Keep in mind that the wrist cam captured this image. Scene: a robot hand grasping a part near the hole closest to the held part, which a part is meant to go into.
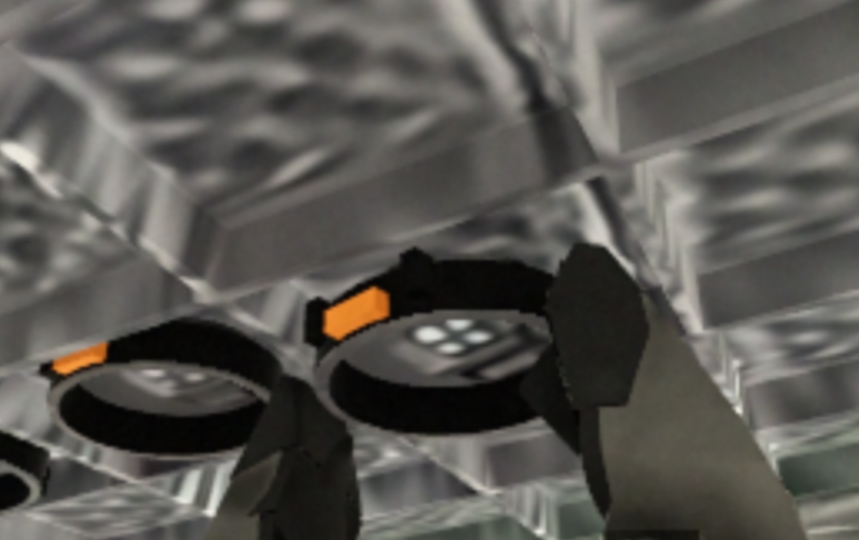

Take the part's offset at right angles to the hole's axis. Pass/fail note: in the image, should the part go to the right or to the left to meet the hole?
To the right
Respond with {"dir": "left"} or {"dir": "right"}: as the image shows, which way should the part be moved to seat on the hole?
{"dir": "right"}
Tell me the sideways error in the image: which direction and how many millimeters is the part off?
Left, 3.7 mm
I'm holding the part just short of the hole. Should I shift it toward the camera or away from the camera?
I should shift it away from the camera.
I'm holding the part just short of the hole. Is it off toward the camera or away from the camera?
It's off toward the camera.
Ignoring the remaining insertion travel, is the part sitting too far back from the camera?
No.
